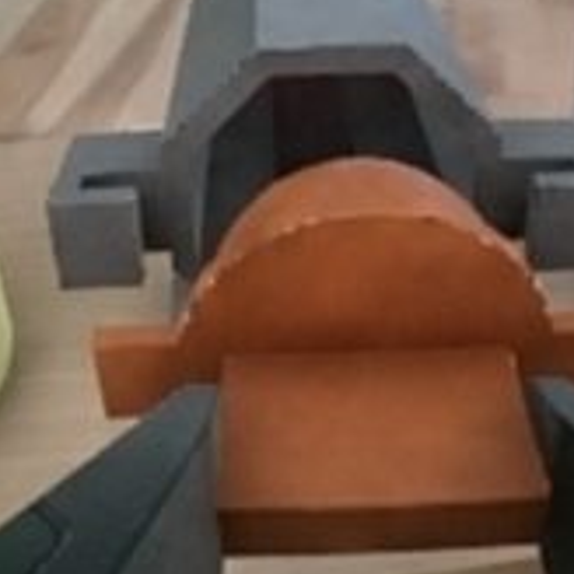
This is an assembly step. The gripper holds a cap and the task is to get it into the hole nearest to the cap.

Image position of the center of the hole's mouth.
(333, 205)
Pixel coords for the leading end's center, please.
(354, 272)
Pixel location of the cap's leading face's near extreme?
(337, 156)
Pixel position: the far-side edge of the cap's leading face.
(368, 372)
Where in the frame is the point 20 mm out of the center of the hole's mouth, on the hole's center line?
(344, 280)
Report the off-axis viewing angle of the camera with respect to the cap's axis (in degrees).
35°
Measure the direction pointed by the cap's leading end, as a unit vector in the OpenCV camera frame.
[0.00, -0.60, 0.80]
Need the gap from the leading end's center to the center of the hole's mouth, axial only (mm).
9.5 mm
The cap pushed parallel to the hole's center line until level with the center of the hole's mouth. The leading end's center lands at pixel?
(349, 238)
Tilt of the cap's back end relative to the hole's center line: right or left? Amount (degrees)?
Left, 1°
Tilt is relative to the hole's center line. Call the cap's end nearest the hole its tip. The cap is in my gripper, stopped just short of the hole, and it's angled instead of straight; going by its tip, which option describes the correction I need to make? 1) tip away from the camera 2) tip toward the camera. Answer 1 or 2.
1
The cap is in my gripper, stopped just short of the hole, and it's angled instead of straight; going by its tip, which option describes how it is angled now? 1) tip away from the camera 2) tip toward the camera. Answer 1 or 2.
2
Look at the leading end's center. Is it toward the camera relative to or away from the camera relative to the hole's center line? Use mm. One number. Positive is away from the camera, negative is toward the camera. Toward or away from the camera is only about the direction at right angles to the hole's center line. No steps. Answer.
5.7
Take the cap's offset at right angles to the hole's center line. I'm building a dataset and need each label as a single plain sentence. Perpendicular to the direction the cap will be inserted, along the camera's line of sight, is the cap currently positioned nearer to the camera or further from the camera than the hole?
It is positioned further from the camera.
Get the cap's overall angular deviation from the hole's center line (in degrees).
3°
